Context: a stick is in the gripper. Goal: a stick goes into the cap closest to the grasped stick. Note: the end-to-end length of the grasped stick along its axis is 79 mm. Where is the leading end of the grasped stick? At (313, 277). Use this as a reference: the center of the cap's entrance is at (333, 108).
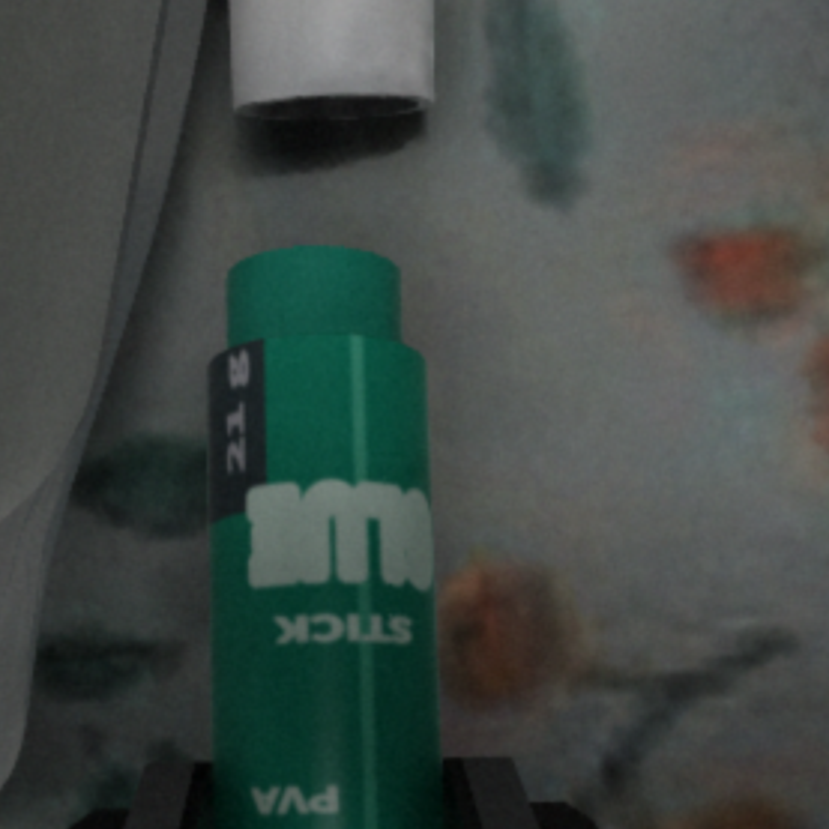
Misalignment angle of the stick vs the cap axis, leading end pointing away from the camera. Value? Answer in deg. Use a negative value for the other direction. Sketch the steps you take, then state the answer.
If it were straight, the stick would be seen about 89° from end-on
It's seen about 69° from end-on
Its back end leans 89 - 69 = 20° closer to the camera, so its leading end points farther from the camera
Answer: 20
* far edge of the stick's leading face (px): (315, 307)
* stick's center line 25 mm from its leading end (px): (319, 499)
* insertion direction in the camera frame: [-0.03, -0.98, -0.18]
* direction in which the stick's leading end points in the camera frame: [-0.02, -0.99, 0.17]
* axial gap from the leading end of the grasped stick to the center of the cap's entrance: 20.2 mm
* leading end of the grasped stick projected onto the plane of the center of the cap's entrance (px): (307, 86)
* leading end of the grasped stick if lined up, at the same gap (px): (338, 278)
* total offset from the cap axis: 19.7 mm
